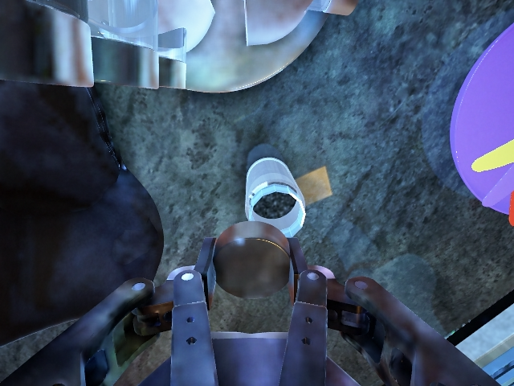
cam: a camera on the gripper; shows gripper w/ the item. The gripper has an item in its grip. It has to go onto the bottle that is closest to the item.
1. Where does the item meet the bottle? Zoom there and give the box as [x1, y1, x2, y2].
[180, 170, 350, 340]
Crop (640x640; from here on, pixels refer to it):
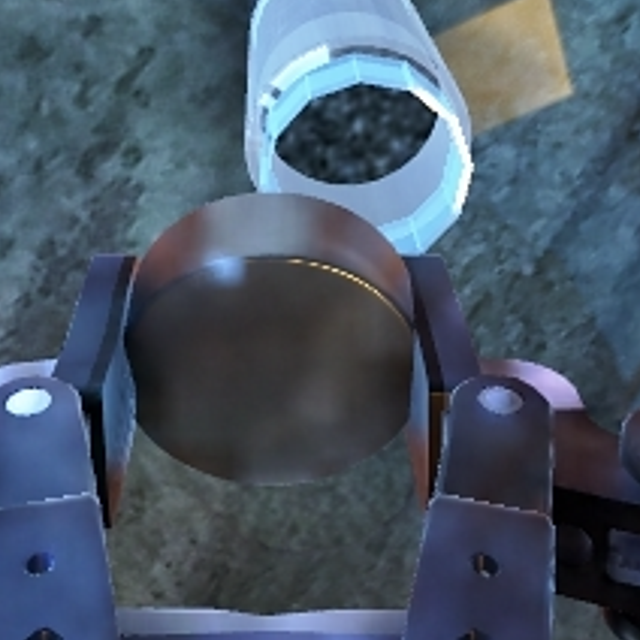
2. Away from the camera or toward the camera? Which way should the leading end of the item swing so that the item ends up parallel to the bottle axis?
Away
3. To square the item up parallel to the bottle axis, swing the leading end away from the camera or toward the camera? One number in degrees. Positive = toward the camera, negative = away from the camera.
-8.4
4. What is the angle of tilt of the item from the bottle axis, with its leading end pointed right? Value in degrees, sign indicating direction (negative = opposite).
1.9
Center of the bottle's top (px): (365, 175)
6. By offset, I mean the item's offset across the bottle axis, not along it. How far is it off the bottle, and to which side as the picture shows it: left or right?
17.5 mm to the left
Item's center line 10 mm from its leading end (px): (272, 352)
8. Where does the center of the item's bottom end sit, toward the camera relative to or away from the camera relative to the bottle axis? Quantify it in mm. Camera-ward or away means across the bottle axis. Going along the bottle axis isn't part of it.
Away, 7.9 mm
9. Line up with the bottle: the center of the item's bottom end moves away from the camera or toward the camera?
Toward
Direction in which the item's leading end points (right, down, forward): [-0.01, -0.46, 0.89]
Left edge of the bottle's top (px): (261, 187)
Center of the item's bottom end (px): (272, 307)
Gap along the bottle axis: 26.9 mm
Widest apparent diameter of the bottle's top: 210 px
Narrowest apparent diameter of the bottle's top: 191 px
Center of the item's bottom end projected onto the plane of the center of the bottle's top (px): (271, 227)
